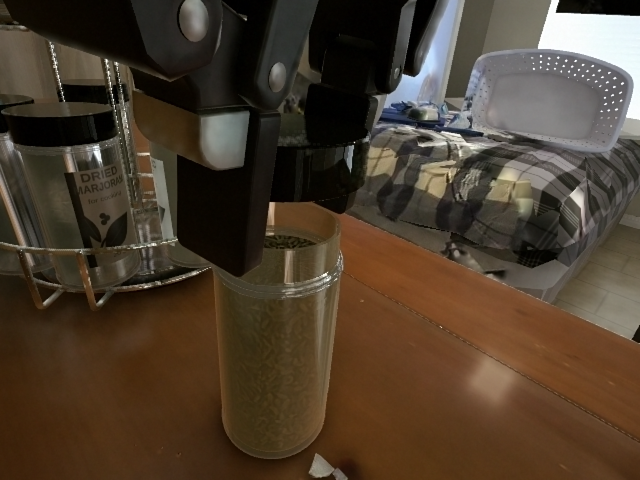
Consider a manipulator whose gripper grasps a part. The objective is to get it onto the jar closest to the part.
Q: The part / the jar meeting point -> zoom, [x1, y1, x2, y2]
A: [160, 100, 410, 350]
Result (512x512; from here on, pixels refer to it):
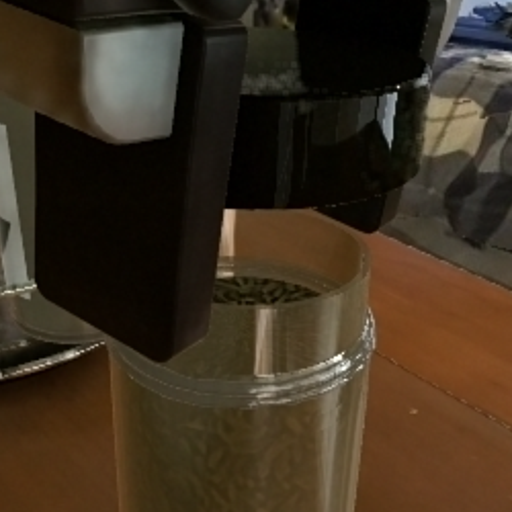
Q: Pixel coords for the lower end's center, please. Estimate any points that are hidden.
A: (256, 149)
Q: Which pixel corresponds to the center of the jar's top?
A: (245, 248)
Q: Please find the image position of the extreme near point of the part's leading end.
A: (255, 211)
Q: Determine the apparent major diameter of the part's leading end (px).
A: 338 px
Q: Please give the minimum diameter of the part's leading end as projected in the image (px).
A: 104 px
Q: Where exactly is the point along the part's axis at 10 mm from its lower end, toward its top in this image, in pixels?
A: (257, 74)
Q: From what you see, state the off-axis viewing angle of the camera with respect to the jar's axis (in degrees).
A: 66°
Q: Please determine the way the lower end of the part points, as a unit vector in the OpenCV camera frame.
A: [-0.05, 0.89, 0.46]
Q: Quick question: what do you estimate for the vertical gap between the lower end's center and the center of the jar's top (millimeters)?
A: 18 mm
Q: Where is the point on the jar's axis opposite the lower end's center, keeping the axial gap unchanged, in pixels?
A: (248, 133)
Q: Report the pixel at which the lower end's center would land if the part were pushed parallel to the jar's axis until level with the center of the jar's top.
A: (252, 271)
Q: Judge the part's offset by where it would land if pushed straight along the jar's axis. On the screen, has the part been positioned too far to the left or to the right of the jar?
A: It has been positioned too far to the right.
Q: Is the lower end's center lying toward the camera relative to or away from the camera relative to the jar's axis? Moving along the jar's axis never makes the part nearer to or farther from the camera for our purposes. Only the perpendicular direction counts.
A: Toward
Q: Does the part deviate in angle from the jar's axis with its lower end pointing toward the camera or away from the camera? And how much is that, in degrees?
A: 0°
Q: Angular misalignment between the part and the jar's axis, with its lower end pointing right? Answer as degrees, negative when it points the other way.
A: 1
